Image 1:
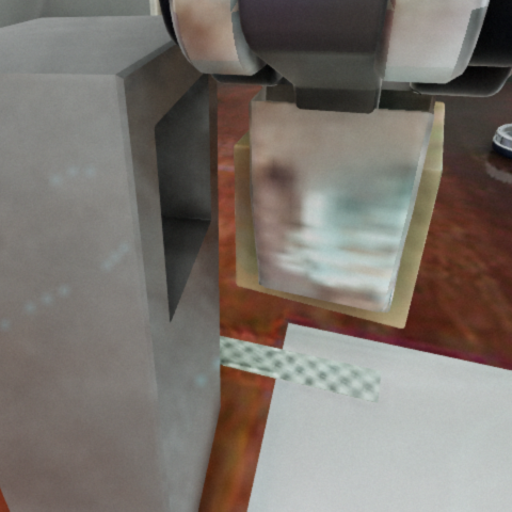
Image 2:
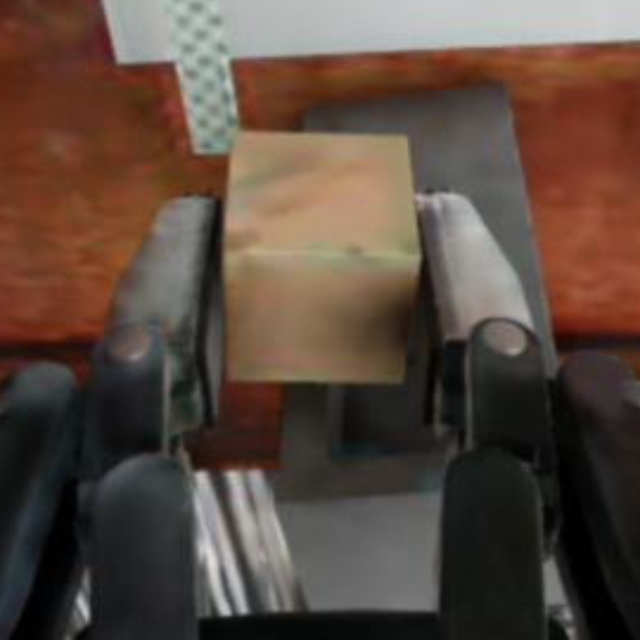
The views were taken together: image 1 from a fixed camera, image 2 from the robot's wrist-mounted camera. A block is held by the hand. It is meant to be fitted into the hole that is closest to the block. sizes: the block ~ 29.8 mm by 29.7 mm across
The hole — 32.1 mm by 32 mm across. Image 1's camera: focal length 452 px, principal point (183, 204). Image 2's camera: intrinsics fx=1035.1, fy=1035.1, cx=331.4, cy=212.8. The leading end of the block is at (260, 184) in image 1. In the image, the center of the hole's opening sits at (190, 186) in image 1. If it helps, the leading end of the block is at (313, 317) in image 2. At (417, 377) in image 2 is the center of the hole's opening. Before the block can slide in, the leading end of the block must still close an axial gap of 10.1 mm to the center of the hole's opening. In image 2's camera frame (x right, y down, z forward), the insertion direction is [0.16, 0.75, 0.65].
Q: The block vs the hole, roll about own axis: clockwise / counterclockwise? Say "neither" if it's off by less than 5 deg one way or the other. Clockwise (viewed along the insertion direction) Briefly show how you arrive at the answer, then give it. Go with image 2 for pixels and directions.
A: Across its leading end, its midline runs from (229, 315) to (396, 318)
Matched to the hole, that would run from (230, 313) to (397, 321)
So it's rolled about 2° counterclockwise
So: neither

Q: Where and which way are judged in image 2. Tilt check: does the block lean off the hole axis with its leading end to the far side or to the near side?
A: far side

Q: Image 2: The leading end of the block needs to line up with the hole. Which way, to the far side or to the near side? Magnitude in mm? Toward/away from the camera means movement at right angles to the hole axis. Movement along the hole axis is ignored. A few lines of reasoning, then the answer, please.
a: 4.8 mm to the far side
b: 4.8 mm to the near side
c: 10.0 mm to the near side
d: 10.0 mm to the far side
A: Image 2: leading end at (313, 317), hole at (417, 377)
Image 1: leading end at (260, 184), hole at (190, 186)
Let g be the gap along the axis, d the offset away from image 2's camera, and s the offset to the right in image 2
s ≈ -15.9 mm
In image 2 it looks 13.2 mm out along the axis: 0.64 g + 0.76 d + 0.05 s = 13.2
In image 1 it looks 14.1 mm out along the axis: 0.97 g + 0.14 d - 0.19 s = 14.1
Solving: g = 10.0 mm, d = 10.0 mm
So: c

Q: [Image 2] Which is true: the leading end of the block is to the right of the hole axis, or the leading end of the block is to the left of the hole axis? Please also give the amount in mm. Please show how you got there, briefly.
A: Leading end at (313, 317), hole at (417, 377)
Gap along the axis ≈ 10.1 mm
Pushed straight in, it lands at (323, 354)
Its miss has a component of 88.0 px left
Scale that way ≈ 5.55 px/mm
Offset = 88.0 / 5.55 = 15.9 mm
So: left, 15.9 mm
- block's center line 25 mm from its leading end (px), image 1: (395, 206)
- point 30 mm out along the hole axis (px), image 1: (382, 200)
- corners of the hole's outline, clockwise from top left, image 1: (208, 68), (211, 220), (170, 324), (154, 126)
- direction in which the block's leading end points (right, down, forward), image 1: [-0.89, -0.17, 0.42]
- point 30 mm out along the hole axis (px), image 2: (397, 254)
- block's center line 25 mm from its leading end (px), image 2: (319, 212)
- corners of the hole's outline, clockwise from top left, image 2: (330, 319), (500, 302), (519, 445), (326, 460)
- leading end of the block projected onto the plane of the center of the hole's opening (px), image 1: (211, 181)
